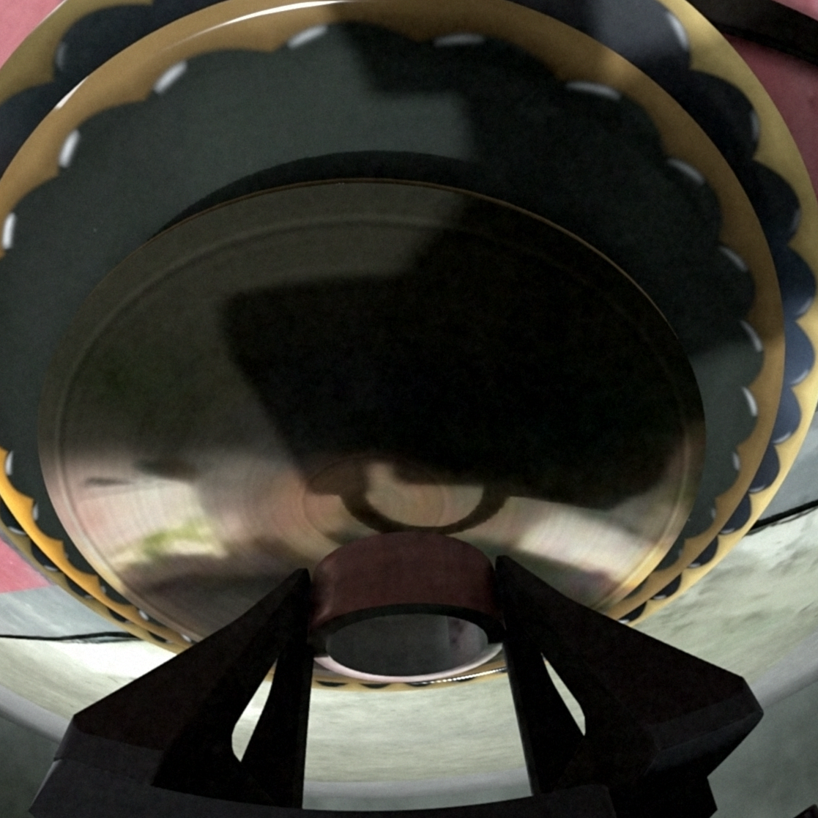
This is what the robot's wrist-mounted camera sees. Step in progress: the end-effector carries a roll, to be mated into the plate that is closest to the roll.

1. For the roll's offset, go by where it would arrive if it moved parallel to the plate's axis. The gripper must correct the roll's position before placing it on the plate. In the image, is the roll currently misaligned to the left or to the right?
To the right

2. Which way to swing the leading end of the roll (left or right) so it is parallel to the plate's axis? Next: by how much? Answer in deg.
Right, 1°

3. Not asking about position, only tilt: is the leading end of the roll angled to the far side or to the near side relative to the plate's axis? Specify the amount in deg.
Far side, 1°

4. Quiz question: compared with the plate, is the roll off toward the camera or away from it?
Toward it

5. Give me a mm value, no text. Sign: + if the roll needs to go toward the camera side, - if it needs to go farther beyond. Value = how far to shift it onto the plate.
-9.3
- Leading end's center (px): (403, 588)
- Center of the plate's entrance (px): (370, 571)
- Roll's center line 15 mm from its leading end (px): (406, 635)
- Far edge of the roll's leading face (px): (401, 627)
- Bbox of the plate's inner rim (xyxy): [61, 227, 685, 674]
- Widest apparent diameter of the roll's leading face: 182 px
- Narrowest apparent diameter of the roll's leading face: 95 px
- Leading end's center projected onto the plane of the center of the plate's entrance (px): (402, 554)
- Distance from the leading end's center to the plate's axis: 13.7 mm
